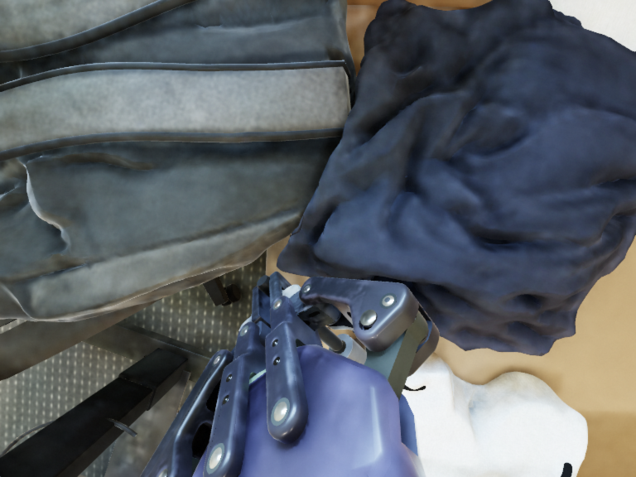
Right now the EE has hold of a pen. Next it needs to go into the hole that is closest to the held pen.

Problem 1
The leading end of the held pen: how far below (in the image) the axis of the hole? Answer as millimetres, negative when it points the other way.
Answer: +0.4
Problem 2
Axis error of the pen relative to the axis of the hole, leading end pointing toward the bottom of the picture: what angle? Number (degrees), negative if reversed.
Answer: -1
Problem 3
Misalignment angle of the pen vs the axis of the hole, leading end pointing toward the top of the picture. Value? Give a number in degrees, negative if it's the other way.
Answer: +1
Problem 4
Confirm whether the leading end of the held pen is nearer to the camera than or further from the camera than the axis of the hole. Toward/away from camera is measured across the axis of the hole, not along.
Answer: nearer
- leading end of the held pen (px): [338, 345]
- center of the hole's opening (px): [340, 347]
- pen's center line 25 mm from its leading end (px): [321, 331]
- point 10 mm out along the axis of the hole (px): [333, 341]
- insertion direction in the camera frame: [0.58, 0.68, 0.45]
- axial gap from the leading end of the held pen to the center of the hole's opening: 5.4 mm
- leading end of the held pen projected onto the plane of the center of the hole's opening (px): [341, 348]
